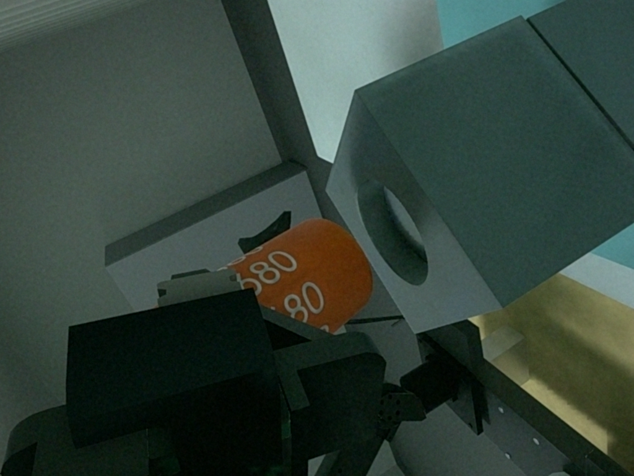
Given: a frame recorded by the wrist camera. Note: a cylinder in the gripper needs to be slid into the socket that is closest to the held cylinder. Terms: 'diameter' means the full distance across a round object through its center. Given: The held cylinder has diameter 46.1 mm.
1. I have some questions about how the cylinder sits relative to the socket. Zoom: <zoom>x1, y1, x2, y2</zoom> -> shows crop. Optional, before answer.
<zoom>210, 160, 470, 420</zoom>
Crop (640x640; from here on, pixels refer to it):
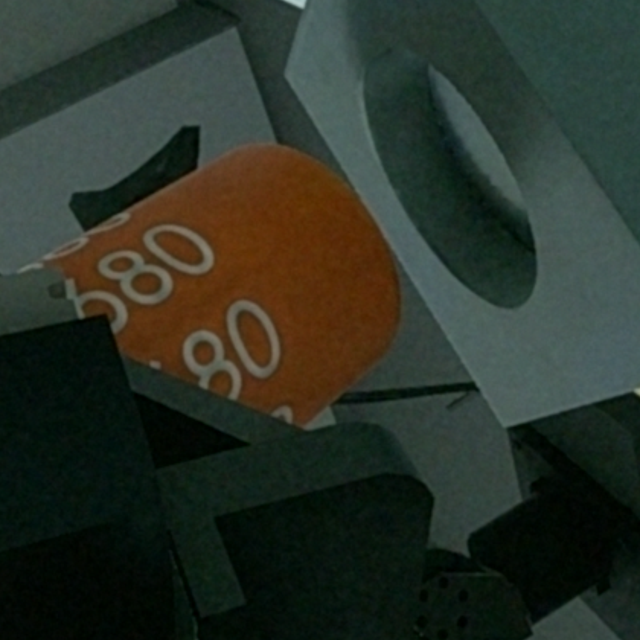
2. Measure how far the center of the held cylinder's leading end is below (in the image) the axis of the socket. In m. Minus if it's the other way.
0.000
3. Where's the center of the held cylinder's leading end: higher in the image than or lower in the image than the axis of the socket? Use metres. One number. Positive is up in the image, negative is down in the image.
0.000
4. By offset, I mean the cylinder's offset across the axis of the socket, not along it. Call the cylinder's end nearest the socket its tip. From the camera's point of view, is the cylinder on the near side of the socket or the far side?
The far side.
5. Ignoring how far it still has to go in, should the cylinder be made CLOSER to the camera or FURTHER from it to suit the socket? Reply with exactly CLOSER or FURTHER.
CLOSER
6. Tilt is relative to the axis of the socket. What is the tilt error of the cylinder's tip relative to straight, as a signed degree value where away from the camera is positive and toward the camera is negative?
+26°
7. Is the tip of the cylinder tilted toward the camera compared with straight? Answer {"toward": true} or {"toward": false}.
{"toward": false}
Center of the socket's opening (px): [443, 179]
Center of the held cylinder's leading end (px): [297, 260]
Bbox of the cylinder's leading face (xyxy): [204, 141, 404, 371]
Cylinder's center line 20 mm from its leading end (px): [222, 313]
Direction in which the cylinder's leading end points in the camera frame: [0.65, -0.40, 0.64]
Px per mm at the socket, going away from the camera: 2.2
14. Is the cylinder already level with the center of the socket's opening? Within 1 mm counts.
No
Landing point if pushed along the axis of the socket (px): [423, 190]
